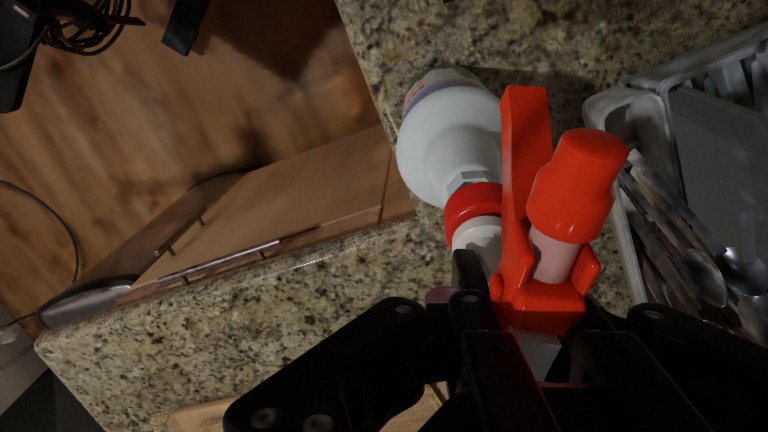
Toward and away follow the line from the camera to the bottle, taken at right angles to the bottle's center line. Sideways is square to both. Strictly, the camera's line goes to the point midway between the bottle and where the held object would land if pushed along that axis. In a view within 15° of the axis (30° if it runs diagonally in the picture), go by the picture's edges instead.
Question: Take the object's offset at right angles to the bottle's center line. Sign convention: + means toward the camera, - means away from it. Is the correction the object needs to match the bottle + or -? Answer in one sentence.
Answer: The correction is -.

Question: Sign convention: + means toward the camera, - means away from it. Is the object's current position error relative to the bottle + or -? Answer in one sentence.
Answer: The error is +.

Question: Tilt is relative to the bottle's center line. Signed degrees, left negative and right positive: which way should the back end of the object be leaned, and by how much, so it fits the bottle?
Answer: +5°

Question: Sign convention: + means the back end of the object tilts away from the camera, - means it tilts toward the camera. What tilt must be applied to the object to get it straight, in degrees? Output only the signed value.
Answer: -14

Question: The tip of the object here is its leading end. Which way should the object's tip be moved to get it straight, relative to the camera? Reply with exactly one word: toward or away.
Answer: away

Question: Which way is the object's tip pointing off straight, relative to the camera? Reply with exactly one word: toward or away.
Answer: toward
